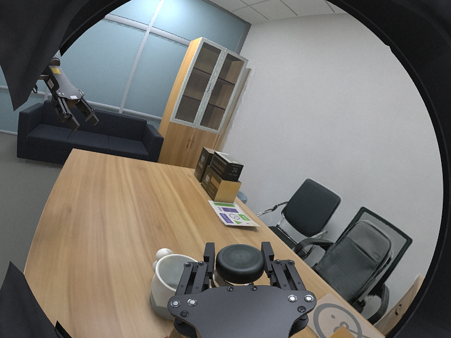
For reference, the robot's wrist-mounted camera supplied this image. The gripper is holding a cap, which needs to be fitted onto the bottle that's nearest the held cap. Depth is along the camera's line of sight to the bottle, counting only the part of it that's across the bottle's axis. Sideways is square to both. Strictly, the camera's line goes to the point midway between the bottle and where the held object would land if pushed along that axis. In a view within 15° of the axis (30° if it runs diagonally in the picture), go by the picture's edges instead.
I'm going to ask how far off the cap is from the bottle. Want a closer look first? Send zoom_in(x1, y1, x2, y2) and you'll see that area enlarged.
zoom_in(210, 210, 310, 310)
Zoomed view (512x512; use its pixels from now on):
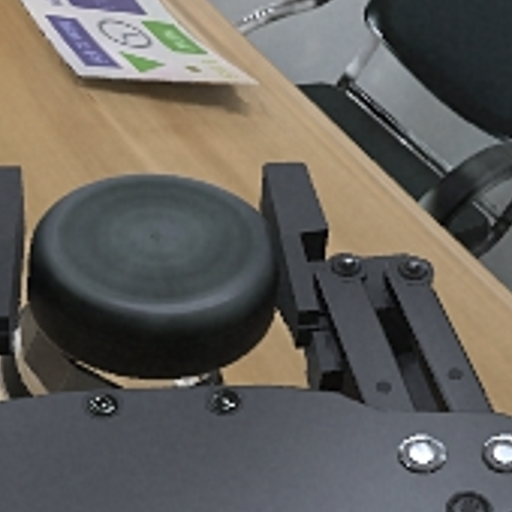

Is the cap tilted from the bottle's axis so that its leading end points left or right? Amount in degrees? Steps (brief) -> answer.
Leading end at [152, 294]
10 mm back along its center line: [156, 249]
If it were straight, that would be at [175, 253]
The difference has a component of 18.5 px left
At about 6.14 px/mm, that's 18.5 / 6.14 = 3.0 mm
Its top leans asin(3.0 / 10) = 17° that way, so its leading end points right
Final answer: 17 deg right

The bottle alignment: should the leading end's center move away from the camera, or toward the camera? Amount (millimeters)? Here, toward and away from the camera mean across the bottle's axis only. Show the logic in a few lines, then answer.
Leading end at [152, 294], bottle at [133, 321]
Gap along the axis ≈ 8.7 mm
Pushed straight on, it lands at [132, 328]
Its miss has a component of 6.5 px toward the camera
Scale that way ≈ 3.69 px/mm
Offset = 6.5 / 3.69 = 1.8 mm
Final answer: 1.8 mm away
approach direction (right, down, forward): [-0.34, 0.90, 0.26]
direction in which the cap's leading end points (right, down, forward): [-0.03, 0.97, 0.25]
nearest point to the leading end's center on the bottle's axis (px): [152, 287]
